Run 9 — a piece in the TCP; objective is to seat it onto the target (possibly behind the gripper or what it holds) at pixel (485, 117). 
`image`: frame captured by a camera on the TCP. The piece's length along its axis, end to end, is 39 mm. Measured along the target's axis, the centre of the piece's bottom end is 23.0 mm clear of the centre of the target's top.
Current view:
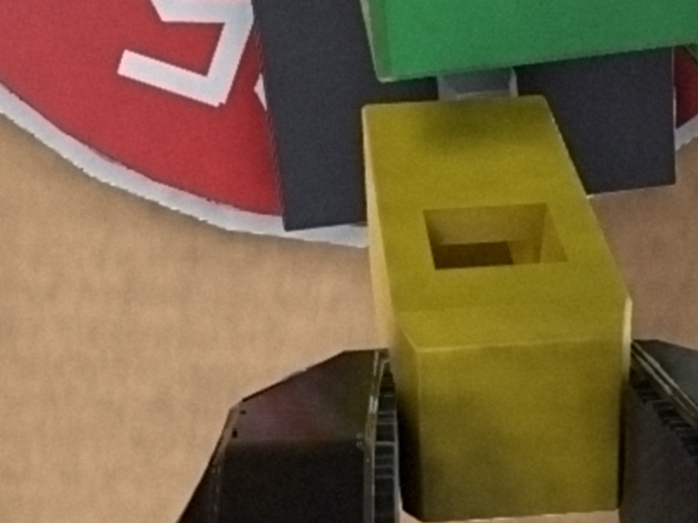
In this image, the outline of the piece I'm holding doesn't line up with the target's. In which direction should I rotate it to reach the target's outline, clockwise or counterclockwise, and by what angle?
Counterclockwise, 3°.

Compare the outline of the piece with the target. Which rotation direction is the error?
Clockwise

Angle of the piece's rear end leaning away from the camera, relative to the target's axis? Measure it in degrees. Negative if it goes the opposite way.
1

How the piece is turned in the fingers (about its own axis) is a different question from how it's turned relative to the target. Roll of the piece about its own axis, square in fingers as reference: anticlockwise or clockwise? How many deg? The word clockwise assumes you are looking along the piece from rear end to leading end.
Anticlockwise, 1 degree

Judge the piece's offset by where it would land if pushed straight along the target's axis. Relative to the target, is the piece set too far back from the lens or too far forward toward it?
Too far forward toward the lens, 4.2 mm.

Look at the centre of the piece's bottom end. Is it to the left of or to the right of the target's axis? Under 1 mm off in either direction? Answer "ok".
Left

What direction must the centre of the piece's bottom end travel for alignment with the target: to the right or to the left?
Right

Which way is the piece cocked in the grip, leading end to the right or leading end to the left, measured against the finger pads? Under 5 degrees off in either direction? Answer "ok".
ok

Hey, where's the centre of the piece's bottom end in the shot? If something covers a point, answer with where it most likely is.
(455, 184)

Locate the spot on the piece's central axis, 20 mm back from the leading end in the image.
(484, 295)

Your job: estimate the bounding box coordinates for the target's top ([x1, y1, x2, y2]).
[451, 83, 519, 151]

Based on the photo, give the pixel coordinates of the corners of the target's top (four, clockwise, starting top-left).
(451, 90), (514, 83), (519, 143), (456, 151)

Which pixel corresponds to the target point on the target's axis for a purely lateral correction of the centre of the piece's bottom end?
(520, 213)

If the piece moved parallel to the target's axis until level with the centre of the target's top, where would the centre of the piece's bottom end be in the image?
(428, 90)
